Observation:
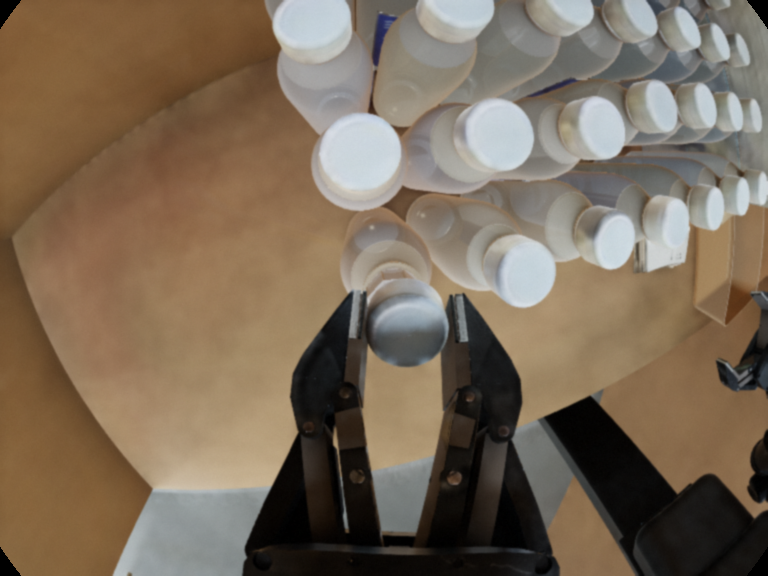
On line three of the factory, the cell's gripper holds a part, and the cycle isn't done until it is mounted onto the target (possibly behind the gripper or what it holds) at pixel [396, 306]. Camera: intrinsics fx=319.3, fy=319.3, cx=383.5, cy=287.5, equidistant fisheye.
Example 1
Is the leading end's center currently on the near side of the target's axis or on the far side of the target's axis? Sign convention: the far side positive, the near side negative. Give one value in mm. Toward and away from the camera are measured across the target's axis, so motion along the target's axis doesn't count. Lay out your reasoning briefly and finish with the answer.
Leading end at (405, 313), target at (396, 306)
Gap along the axis ≈ 4.5 mm
Pushed straight on, it lands at (404, 309)
Its miss has a component of 5.1 px to the far side
Scale that way ≈ 2.11 px/mm
Offset = 5.1 / 2.11 = 2.4 mm
Answer: 2.4
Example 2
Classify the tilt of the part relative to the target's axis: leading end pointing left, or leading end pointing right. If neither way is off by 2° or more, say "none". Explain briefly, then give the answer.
Leading end at (405, 313)
10 mm back along its center line: (406, 325)
If it were straight, that would be at (409, 323)
The difference has a component of 2.8 px left
At about 2.54 px/mm, that's 2.8 / 2.54 = 1.1 mm
Its rear end leans asin(1.1 / 10) = 6° that way, so its leading end points right
Answer: right
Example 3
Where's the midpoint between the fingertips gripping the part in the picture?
(406, 315)
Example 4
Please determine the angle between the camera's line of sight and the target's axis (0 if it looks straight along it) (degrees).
23
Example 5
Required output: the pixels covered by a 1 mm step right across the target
2.3
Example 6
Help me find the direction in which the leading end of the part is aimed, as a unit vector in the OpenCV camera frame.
[0.02, -0.37, 0.93]
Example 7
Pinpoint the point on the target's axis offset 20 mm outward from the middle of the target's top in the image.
(402, 326)
